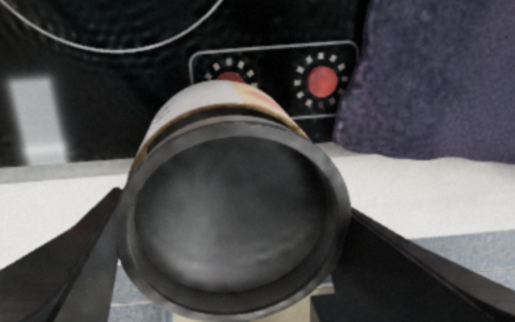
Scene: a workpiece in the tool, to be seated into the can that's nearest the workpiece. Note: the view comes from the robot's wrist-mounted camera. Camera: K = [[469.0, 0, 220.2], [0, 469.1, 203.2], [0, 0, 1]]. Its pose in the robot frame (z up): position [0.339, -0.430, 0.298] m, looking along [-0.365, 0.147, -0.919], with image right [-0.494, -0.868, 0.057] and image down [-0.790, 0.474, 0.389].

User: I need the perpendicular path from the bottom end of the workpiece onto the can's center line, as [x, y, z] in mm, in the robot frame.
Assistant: [-0.7, 0.5, 0.0]
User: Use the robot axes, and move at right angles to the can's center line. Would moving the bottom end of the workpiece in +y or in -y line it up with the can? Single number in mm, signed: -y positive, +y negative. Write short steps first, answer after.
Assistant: Move right ≈ -0.2 mm, along [-0.34, -0.94, 0.00]
Move away from the camera ≈ 0.9 mm, along [-0.94, 0.34, 0.00]
y: -0.2 × -0.94 + 0.9 × 0.34 = 0.5 mm
Answer: -0.5
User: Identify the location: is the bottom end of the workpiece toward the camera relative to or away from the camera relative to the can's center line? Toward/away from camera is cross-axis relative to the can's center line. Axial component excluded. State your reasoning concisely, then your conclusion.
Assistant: Leading end at [230, 212], can at [228, 205]
Gap along the axis ≈ 7.1 mm
Pushed straight in, it lands at [228, 203]
Its miss has a component of 2.5 px toward the camera
Scale that way ≈ 2.94 px/mm
Offset = 2.5 / 2.94 = 0.9 mm
Answer: Toward
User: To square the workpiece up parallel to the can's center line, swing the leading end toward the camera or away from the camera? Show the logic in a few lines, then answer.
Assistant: If it were straight, the workpiece would be seen about 24° from end-on
It's seen about 32° from end-on
Its rear end leans 32 - 24 = 8° away from the camera, so its leading end points toward the camera
Answer: Away
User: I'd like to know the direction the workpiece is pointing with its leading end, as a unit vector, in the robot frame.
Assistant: [0.13, -0.03, -0.99]
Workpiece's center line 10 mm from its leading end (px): [234, 230]
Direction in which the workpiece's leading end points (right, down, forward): [-0.09, -0.50, 0.86]
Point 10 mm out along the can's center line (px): [230, 219]
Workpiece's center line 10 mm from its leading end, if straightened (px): [233, 227]
